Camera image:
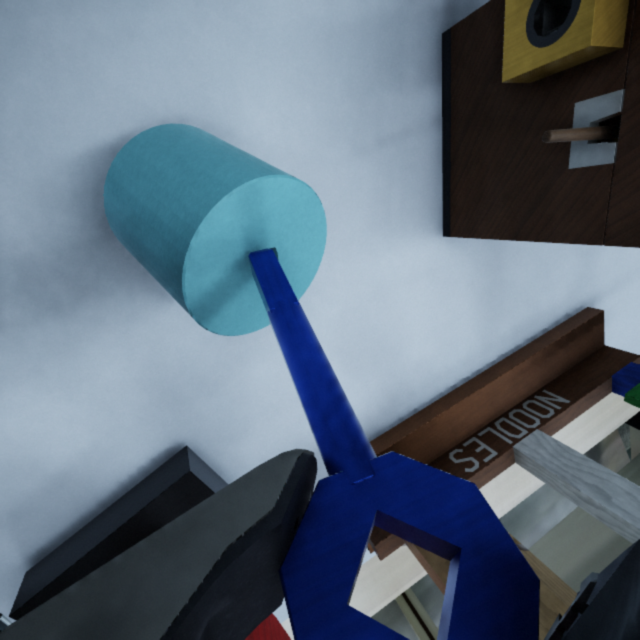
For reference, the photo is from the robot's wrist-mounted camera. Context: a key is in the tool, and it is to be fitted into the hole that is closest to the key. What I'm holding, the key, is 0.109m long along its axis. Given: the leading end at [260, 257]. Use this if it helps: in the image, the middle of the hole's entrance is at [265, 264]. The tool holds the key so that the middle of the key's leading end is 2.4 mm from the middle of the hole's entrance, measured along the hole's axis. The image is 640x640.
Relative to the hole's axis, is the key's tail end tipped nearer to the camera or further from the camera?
nearer
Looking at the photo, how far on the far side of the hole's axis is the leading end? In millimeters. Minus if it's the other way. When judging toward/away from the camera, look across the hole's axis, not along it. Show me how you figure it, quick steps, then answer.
Leading end at [260, 257], hole at [265, 264]
Gap along the axis ≈ 2.4 mm
Pushed straight in, it lands at [255, 254]
Its miss has a component of 13.6 px nearer to the camera
Scale that way ≈ 2.07 px/mm
Offset = 13.6 / 2.07 = 6.6 mm
Answer: -6.6
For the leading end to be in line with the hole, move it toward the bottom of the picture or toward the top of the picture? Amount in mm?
0.8 mm down
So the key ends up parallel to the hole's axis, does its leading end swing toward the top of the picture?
no
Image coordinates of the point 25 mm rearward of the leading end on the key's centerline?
[281, 305]
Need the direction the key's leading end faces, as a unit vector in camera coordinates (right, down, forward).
[-0.35, -0.64, 0.68]
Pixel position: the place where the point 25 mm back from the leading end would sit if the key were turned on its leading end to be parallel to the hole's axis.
[312, 296]
